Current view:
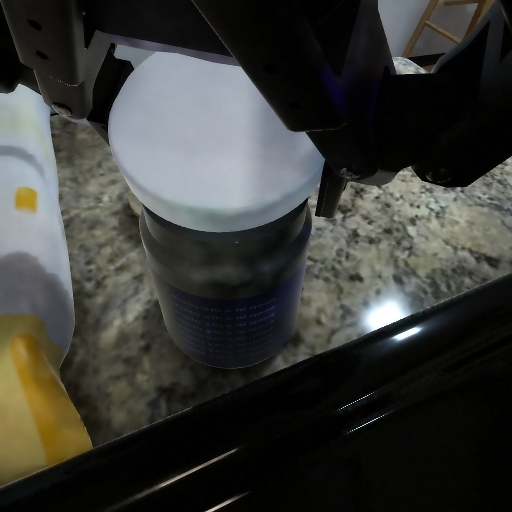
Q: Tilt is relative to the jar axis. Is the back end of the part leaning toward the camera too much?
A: Yes
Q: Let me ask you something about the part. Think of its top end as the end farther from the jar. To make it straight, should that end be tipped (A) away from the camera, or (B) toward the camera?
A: A
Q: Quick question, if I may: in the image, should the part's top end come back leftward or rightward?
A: It should come back 5° rightward.
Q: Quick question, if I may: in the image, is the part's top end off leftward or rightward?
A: It is off 5° leftward.
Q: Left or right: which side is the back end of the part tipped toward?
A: Left
